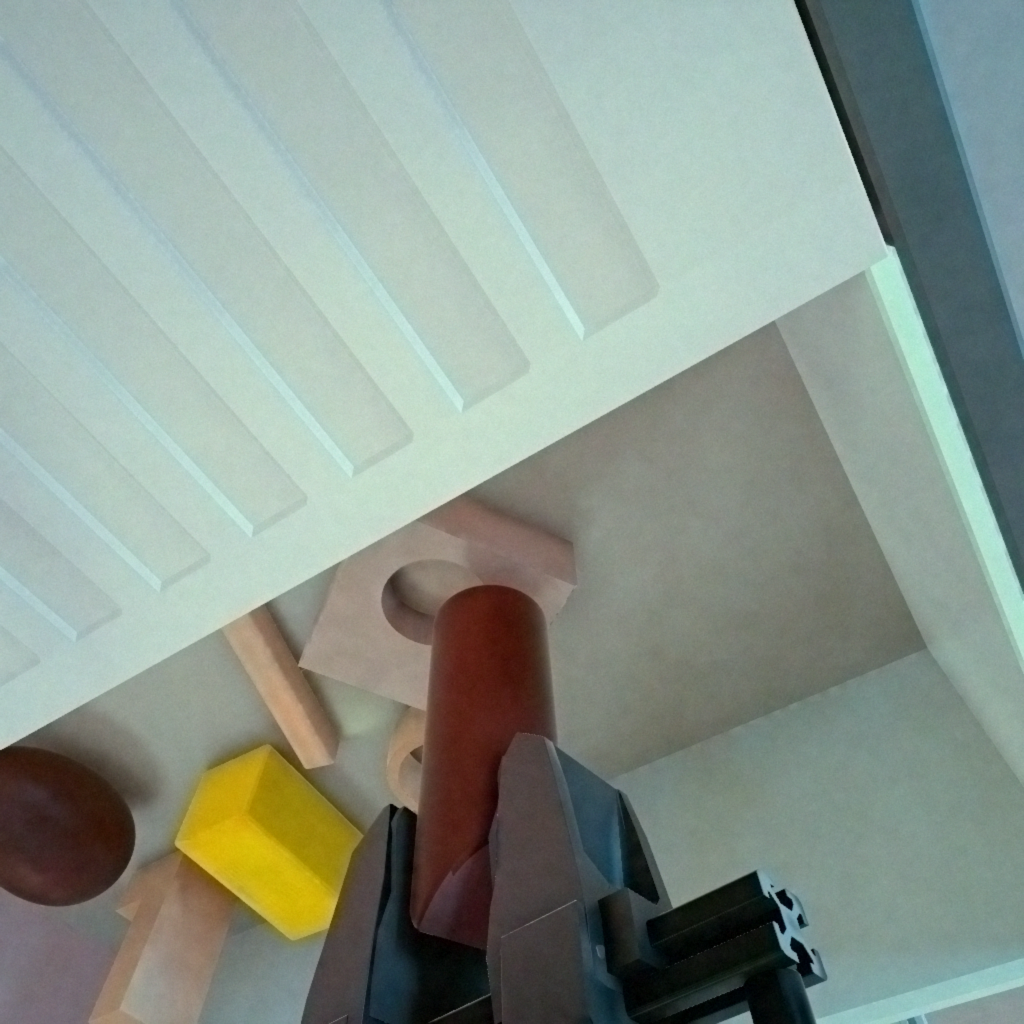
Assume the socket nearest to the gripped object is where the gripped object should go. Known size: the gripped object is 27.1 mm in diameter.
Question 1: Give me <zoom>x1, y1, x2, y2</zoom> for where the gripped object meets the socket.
<zoom>220, 414, 830, 1024</zoom>
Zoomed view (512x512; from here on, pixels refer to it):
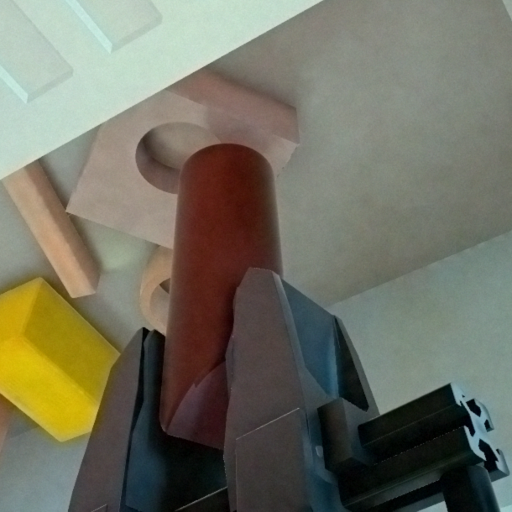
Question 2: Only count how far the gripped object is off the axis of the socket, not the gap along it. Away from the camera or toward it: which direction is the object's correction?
Away from the camera.
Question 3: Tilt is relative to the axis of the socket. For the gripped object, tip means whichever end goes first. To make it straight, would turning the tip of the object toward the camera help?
No
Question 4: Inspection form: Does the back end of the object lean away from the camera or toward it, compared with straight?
The back end leans 4° away from the camera.
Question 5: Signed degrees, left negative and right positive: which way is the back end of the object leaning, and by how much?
+2°
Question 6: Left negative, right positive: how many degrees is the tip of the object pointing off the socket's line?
-2°
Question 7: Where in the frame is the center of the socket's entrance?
(180, 159)
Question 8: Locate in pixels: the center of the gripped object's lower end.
(226, 178)
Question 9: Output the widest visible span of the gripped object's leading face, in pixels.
96 px
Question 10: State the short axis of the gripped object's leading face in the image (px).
71 px
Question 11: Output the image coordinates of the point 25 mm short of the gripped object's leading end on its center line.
(227, 246)
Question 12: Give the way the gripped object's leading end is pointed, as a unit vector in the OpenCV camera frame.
[-0.03, -0.56, 0.83]
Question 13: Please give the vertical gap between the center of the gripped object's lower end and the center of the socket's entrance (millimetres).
18.7 mm
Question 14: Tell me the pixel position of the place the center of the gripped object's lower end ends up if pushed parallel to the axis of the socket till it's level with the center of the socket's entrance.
(228, 140)
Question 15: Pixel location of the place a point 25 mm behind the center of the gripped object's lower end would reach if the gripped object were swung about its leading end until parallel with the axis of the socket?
(224, 242)
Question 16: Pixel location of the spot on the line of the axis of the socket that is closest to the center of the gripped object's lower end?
(175, 198)
